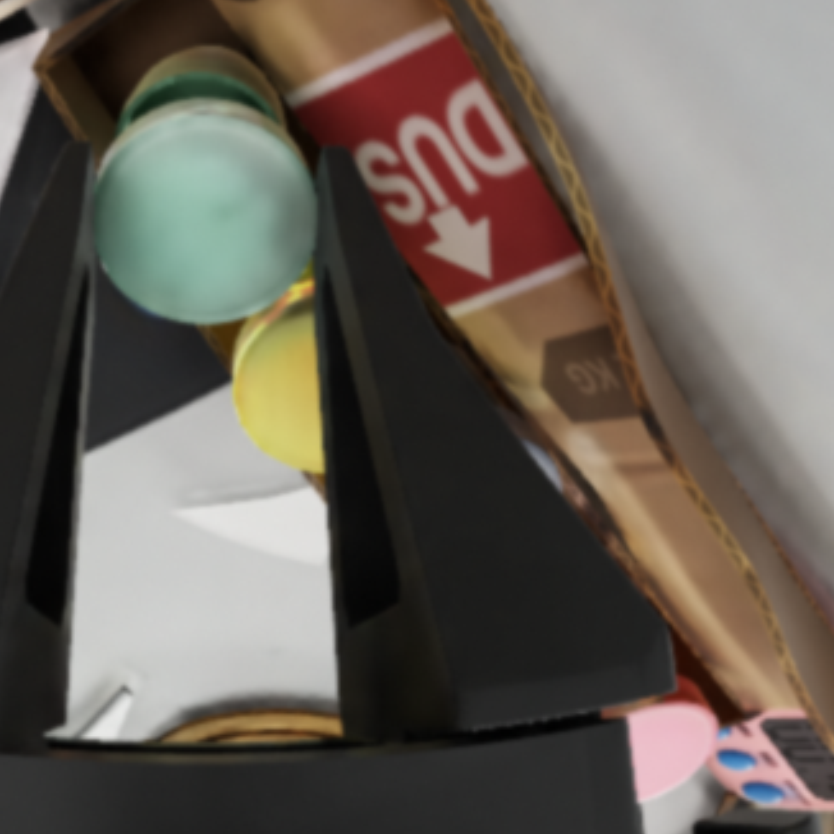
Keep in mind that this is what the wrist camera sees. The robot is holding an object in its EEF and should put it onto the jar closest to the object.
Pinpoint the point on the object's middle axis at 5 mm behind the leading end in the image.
[204, 214]
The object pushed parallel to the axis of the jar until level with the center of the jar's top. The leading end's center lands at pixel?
[205, 194]
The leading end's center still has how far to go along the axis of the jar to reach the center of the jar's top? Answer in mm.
Can't tell exactly when looking along the axis: about 0 to 15 mm. A side view would settle it.
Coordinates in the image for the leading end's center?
[204, 202]
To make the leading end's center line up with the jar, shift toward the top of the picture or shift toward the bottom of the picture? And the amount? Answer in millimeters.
Up, 5.5 mm
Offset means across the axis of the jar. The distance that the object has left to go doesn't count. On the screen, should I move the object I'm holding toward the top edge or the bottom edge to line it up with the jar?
top
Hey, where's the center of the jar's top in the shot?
[199, 157]
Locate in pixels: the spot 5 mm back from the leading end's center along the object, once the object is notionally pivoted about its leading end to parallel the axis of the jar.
[202, 211]
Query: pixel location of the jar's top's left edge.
[111, 156]
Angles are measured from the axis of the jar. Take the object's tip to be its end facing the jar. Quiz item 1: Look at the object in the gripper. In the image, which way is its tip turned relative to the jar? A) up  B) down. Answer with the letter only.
A
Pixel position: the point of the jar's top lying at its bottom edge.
[200, 241]
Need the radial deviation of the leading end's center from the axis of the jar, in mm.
5.5 mm
